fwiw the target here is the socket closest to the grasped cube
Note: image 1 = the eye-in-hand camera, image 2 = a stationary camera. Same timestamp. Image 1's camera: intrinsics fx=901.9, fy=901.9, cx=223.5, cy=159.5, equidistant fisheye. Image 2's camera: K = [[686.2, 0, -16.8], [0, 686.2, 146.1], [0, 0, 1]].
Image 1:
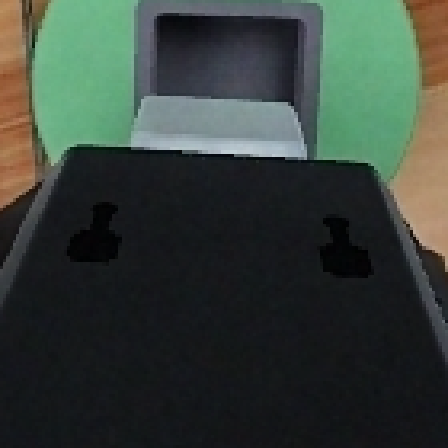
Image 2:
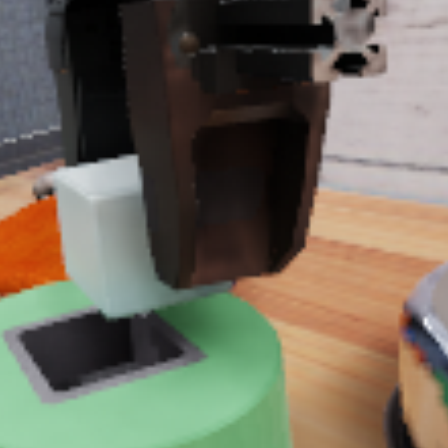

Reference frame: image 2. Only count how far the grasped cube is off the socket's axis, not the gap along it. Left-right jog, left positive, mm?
11.1 mm

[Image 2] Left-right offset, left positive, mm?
-11.1 mm

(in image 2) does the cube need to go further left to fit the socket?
yes

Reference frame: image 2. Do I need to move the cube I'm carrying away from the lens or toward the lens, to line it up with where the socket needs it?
I need to move it toward the lens.

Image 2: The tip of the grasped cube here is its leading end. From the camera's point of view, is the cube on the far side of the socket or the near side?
The far side
